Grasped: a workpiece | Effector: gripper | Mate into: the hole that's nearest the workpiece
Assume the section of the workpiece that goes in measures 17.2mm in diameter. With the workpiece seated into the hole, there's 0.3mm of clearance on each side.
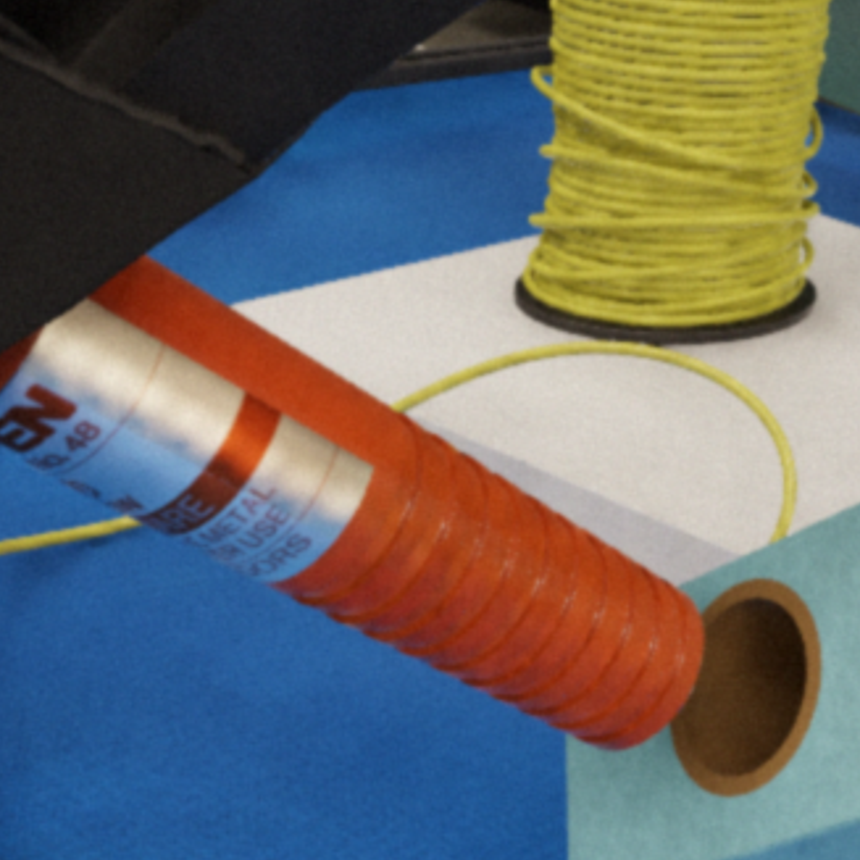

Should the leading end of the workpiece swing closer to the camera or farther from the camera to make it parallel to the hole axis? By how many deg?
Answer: closer, 4°
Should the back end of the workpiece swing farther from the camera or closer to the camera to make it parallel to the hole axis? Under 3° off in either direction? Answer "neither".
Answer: farther
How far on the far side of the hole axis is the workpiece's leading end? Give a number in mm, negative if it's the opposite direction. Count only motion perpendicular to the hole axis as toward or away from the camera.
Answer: 2.3
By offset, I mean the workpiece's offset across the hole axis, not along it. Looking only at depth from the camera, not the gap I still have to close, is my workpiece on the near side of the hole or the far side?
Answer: It's on the far side.
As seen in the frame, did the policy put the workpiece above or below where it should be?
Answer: Below
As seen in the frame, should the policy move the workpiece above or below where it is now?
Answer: Above
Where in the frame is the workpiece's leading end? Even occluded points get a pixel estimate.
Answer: [640, 670]
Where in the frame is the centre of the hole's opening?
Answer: [742, 686]
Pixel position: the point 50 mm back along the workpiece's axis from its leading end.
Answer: [183, 414]
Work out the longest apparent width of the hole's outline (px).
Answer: 182 px
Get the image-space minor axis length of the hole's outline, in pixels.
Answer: 119 px
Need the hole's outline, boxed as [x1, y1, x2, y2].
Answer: [681, 597, 806, 776]
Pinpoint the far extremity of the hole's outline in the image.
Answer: [686, 672]
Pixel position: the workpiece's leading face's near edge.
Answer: [700, 687]
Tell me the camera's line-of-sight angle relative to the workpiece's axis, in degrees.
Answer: 49°
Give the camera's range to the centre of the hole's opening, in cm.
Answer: 17.4 cm
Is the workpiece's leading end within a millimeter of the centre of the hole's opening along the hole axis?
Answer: no
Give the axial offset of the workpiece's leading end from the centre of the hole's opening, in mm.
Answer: 10.8 mm
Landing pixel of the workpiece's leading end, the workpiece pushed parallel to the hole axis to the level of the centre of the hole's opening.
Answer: [724, 692]
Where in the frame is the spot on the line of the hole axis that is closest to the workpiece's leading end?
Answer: [657, 663]
